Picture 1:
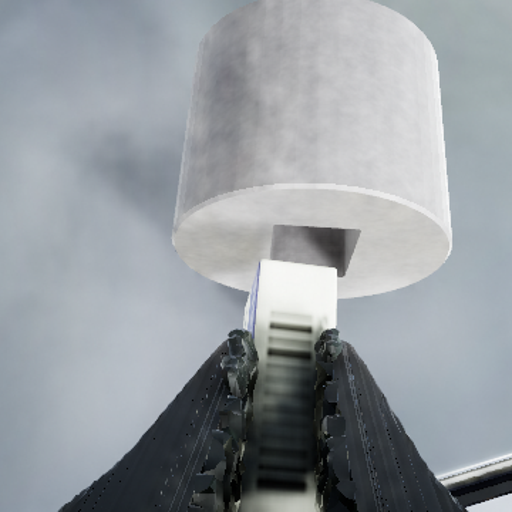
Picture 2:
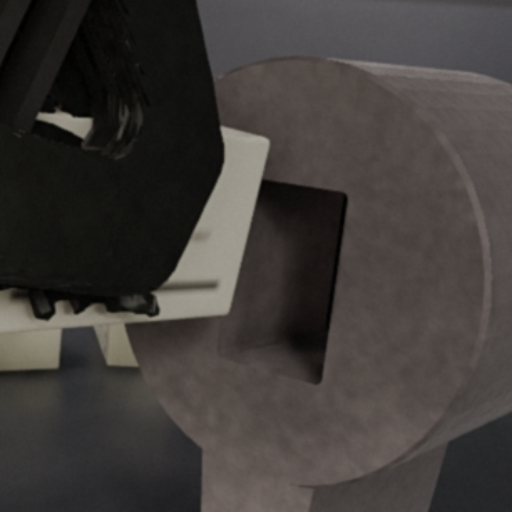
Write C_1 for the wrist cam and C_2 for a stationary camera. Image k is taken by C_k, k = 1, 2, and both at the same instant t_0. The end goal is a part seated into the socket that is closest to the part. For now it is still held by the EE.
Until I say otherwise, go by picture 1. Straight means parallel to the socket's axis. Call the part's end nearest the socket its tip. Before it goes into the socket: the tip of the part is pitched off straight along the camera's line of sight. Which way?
Away from the lens
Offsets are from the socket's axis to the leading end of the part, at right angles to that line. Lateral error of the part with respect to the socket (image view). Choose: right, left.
Left
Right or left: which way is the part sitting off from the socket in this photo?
left
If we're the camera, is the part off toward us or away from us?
toward us
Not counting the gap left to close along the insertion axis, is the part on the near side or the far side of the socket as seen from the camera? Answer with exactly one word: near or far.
near
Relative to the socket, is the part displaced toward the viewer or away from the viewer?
Toward the viewer
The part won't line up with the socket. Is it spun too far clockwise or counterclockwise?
It's spun 5.7° too far clockwise.
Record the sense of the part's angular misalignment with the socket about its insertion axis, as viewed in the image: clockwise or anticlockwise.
clockwise
